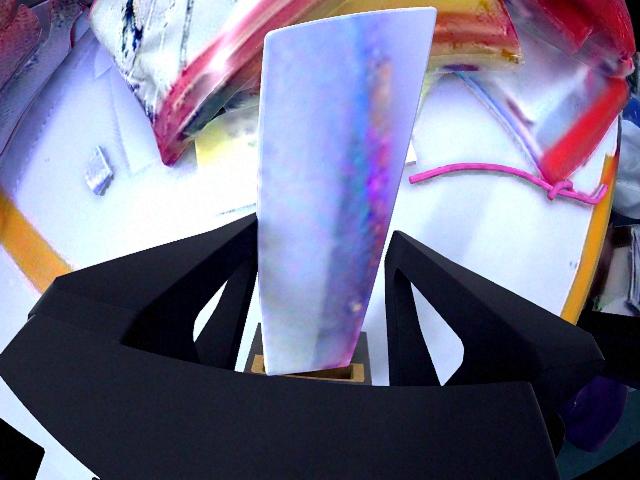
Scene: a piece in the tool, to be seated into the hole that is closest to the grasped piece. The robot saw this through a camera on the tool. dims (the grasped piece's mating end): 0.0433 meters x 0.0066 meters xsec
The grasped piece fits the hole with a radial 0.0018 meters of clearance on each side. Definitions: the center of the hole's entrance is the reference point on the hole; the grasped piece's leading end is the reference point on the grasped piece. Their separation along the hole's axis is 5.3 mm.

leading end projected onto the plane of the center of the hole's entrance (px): (307, 373)
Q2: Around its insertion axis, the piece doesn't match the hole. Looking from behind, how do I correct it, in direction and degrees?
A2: Clockwise by 17°
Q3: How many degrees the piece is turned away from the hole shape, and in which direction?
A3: 17° counterclockwise
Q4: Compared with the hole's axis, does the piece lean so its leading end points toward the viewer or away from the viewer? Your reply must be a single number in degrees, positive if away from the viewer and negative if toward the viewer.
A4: 5
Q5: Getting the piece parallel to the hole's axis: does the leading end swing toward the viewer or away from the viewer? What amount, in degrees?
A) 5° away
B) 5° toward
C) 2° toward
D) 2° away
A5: B
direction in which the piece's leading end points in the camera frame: [-0.13, 0.84, 0.52]
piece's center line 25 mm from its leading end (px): (313, 335)
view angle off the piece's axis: 35°
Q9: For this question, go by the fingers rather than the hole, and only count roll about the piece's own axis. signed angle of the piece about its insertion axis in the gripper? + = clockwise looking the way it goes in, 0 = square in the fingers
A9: -16°
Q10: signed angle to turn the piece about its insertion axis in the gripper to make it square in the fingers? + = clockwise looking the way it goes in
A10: +16°
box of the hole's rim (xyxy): [261, 357, 353, 379]
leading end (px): (307, 367)
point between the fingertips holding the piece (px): (327, 236)
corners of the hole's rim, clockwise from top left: (265, 357), (353, 365), (353, 379), (261, 371)
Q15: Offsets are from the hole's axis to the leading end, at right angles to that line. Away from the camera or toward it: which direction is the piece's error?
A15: Toward the camera.
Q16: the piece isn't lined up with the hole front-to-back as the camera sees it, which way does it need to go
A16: back, away from the camera
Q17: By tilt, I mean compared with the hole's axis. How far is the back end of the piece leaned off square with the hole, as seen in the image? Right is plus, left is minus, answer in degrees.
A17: 4°
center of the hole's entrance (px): (308, 369)
